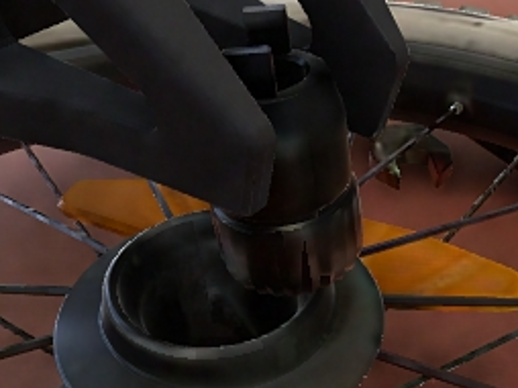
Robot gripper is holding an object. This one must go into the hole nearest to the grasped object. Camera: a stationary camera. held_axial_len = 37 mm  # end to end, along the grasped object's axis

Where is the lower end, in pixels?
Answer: (294, 254)

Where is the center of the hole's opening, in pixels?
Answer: (216, 271)

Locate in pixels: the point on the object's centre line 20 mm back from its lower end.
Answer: (276, 148)

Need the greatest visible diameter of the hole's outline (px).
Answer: 202

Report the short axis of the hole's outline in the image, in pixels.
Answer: 131

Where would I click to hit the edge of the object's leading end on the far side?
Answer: (288, 215)

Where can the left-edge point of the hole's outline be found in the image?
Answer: (114, 279)

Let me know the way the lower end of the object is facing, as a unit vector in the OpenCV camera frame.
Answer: [0.11, 0.68, 0.72]

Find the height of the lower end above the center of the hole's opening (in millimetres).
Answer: 3

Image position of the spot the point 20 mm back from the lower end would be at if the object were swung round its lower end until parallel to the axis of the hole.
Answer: (291, 148)

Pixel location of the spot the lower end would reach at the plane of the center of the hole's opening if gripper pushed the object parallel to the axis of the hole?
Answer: (294, 267)

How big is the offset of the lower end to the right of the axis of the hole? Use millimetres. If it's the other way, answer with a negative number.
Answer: 13

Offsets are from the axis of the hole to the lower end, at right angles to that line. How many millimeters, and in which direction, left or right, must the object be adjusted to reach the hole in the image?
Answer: 13 mm, left

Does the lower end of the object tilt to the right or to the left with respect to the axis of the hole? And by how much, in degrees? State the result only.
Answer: 6.2 degrees right

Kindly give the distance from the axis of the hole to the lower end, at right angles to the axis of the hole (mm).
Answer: 14
